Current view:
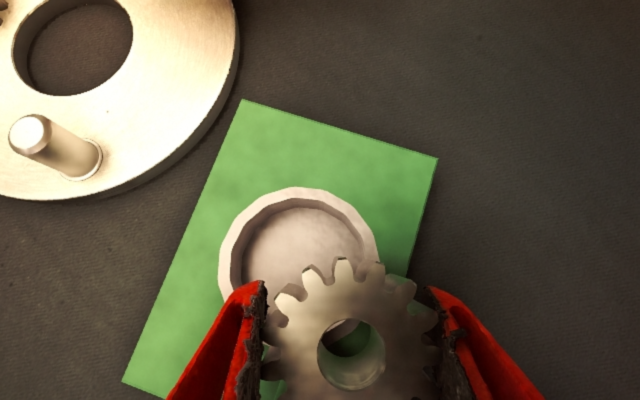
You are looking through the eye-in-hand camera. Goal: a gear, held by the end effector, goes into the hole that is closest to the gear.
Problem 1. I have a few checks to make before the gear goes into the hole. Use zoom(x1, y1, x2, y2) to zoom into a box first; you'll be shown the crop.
zoom(130, 40, 490, 400)
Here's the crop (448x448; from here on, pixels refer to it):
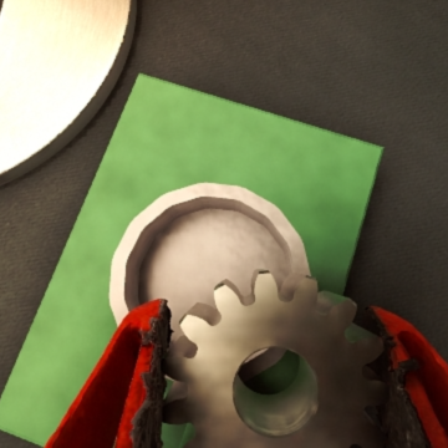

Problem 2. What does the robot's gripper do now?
Swing the gear's tail end 5° up in the image, pivoting on its leading end. Shift the gear 14.1 mm left and 18.8 mm up in the image. Then guide it straight in.
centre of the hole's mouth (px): (209,280)
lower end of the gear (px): (267,360)
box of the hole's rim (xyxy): [124, 196, 296, 371]
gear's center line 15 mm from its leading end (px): (271,376)
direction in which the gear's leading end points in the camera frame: [0.01, 0.14, 0.99]

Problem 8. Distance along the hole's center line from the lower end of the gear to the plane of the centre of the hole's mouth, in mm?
Can't tell exactly from nearly end-on: roughly 0 to 7 mm. A look from the side would settle it.
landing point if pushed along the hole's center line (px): (266,358)
